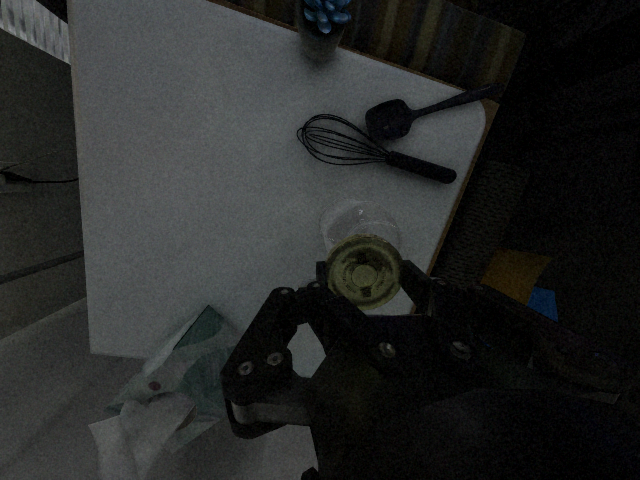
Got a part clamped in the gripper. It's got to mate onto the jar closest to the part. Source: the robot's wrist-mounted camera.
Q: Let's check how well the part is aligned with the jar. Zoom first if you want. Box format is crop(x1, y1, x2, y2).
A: crop(290, 160, 470, 340)
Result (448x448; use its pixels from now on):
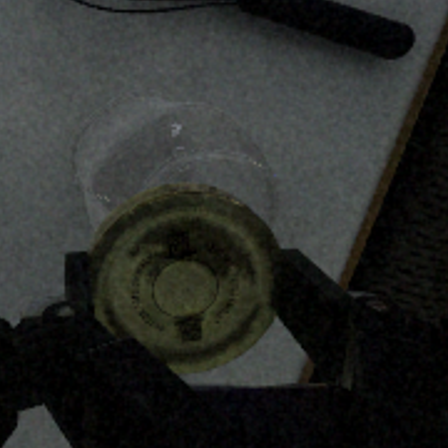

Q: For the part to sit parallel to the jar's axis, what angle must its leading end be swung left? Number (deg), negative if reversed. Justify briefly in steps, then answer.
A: Leading end at (177, 274)
10 mm back along its center line: (184, 288)
If it were straight, that would be at (186, 287)
The difference has a component of 1.9 px left
At about 3.04 px/mm, that's 1.9 / 3.04 = 0.6 mm
Its tail end leans asin(0.6 / 10) = 3° that way, so its leading end points right
So: 3

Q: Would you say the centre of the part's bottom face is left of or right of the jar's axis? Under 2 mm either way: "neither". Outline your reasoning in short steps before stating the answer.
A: Leading end at (177, 274), jar at (217, 233)
Gap along the axis ≈ 15.7 mm
Pushed straight on, it lands at (165, 257)
Its miss has a component of 50.6 px left
Scale that way ≈ 2.63 px/mm
Offset = 50.6 / 2.63 = 19.2 mm
So: Left

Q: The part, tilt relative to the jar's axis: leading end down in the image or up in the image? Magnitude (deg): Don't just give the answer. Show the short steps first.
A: Leading end at (177, 274)
10 mm back along its center line: (184, 288)
If it were straight, that would be at (186, 287)
The difference has a component of 0.8 px down in the image
At about 2.84 px/mm, that's 0.8 / 2.84 = 0.3 mm
Its tail end leans asin(0.3 / 10) = 2° that way, so its leading end points up in the image
So: Up, 2 deg

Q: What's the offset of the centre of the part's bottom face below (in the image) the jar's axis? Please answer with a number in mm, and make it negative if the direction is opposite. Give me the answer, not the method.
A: 9.0

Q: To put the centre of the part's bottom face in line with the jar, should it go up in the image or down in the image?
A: Up

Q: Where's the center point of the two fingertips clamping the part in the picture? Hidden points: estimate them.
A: (174, 268)

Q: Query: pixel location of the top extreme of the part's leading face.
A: (183, 182)

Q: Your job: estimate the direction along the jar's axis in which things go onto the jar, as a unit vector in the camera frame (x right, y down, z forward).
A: [-0.08, -0.26, 0.96]

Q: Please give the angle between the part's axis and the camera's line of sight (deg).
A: 28 deg
